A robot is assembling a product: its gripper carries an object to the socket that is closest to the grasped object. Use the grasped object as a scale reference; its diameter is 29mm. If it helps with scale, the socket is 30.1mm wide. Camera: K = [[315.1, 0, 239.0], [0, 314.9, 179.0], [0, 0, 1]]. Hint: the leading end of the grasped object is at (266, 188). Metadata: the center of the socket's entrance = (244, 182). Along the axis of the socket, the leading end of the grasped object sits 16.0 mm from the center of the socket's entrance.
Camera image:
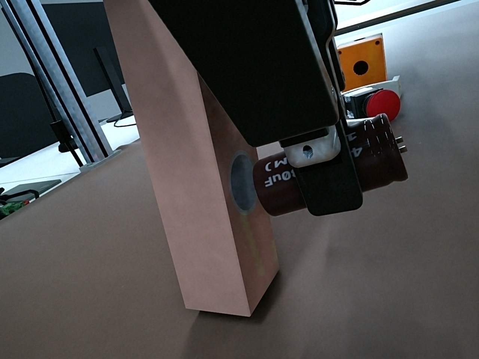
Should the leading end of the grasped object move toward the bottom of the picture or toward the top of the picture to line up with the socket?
Up

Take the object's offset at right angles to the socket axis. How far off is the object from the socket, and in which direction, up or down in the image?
4 mm down

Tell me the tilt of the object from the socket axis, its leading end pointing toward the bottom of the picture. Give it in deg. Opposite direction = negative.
13

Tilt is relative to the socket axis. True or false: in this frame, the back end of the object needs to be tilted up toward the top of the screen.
False

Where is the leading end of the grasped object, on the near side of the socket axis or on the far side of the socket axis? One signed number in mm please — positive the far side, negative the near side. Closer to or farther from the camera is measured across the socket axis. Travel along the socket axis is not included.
-9

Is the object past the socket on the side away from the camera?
No
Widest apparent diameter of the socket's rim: 56 px
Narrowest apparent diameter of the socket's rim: 25 px
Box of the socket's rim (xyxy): [230, 154, 256, 210]
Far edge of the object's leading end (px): (277, 187)
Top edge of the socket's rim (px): (242, 154)
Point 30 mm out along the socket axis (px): (298, 177)
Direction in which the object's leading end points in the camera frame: [-0.84, 0.30, 0.45]
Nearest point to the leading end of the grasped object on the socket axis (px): (272, 179)
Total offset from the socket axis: 10 mm
